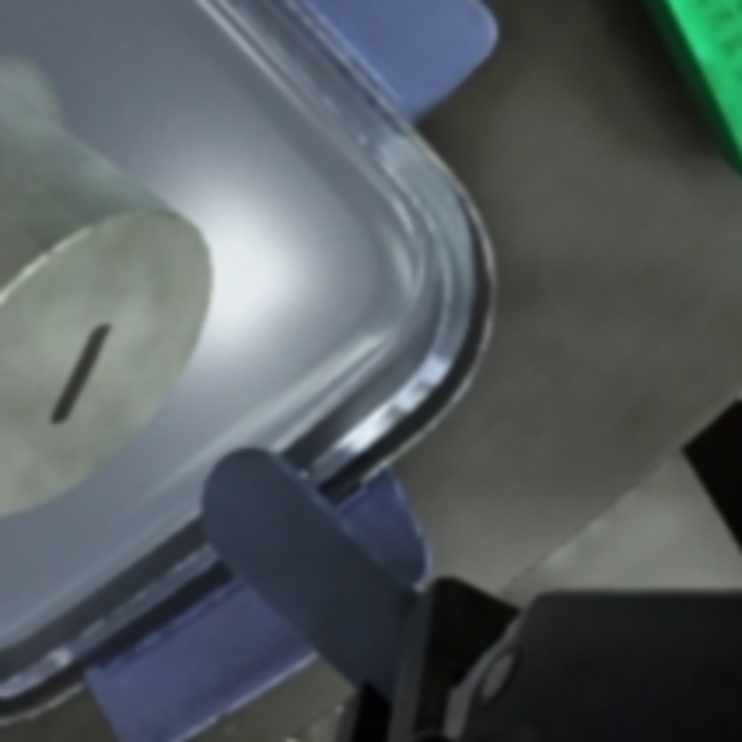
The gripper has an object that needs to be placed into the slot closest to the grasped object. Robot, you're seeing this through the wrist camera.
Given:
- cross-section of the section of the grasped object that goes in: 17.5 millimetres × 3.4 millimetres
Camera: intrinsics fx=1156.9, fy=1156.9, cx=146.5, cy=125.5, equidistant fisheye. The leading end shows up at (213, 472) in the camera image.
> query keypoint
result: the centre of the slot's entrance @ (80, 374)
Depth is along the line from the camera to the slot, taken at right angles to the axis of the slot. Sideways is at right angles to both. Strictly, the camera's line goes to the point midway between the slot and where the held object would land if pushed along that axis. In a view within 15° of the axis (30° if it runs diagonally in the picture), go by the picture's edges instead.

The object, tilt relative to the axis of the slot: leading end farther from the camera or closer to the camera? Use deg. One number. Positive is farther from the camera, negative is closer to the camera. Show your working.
If it were straight, the object would be seen about 68° from end-on
It's seen about 63° from end-on
Its rear end leans 68 - 63 = 5° closer to the camera, so its leading end points farther from the camera
So: 5
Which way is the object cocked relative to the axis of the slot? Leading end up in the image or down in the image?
up
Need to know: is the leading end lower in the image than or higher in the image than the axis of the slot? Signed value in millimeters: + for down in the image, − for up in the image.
-2.1
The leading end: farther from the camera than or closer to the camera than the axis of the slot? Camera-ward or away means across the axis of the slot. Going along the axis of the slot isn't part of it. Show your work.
Leading end at (213, 472), slot at (80, 374)
Gap along the axis ≈ 25.2 mm
Pushed straight in, it lands at (95, 370)
Its miss has a component of 8.4 px farther from the camera
Scale that way ≈ 3.34 px/mm
Offset = 8.4 / 3.34 = 2.5 mm
So: farther
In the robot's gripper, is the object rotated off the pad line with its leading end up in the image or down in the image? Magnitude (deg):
1° down
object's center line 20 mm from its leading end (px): (310, 563)
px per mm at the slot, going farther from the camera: 3.4
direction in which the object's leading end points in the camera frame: [-0.61, -0.45, 0.65]
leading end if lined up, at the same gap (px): (198, 479)
